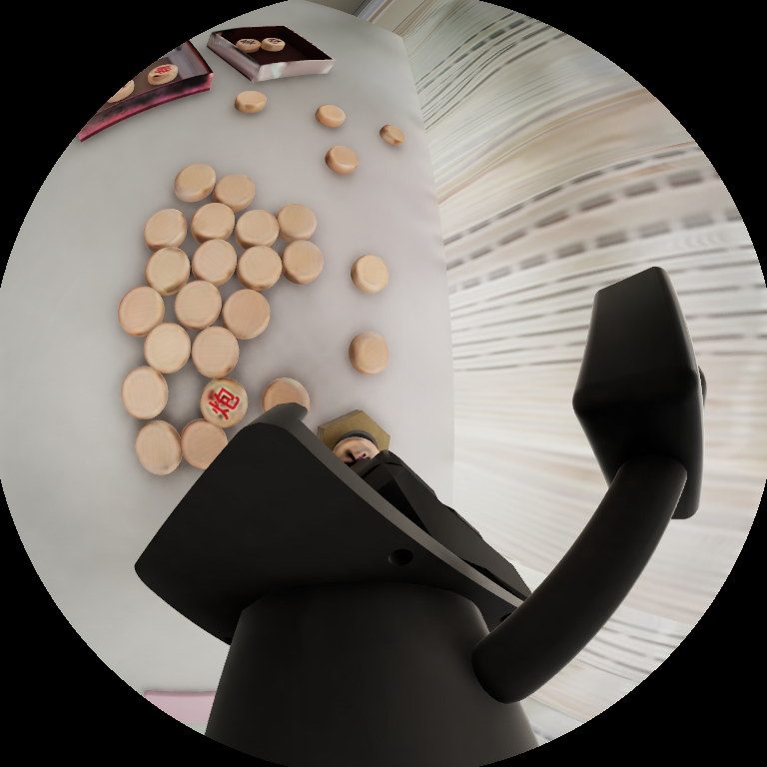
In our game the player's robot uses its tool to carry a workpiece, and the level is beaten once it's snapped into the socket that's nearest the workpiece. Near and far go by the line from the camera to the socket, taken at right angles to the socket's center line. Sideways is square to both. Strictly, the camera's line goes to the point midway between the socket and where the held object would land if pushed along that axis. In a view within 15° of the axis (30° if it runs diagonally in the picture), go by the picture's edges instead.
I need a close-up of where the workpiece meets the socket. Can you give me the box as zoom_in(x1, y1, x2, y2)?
zoom_in(290, 400, 390, 500)
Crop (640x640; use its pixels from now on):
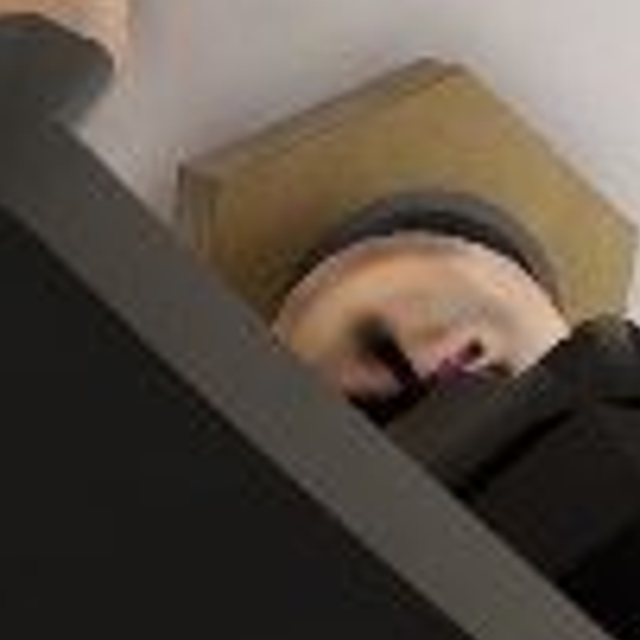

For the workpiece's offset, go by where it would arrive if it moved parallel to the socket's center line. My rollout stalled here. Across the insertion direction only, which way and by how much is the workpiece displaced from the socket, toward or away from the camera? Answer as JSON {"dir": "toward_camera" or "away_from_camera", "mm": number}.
{"dir": "toward_camera", "mm": 6.8}

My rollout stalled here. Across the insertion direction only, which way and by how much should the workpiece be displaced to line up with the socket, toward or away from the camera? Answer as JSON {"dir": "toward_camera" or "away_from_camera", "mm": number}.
{"dir": "away_from_camera", "mm": 6.8}

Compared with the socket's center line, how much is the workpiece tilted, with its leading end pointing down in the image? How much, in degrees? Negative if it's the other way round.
-7

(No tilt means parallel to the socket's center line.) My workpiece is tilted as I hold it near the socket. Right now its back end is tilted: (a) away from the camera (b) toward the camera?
b

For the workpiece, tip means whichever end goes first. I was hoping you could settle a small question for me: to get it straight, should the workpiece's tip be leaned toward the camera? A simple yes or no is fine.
Yes
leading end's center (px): (408, 372)
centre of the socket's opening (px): (422, 349)
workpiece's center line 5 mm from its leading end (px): (419, 386)
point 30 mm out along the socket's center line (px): (594, 424)
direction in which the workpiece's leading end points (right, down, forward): [-0.29, 0.03, 0.96]
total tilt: 17 degrees
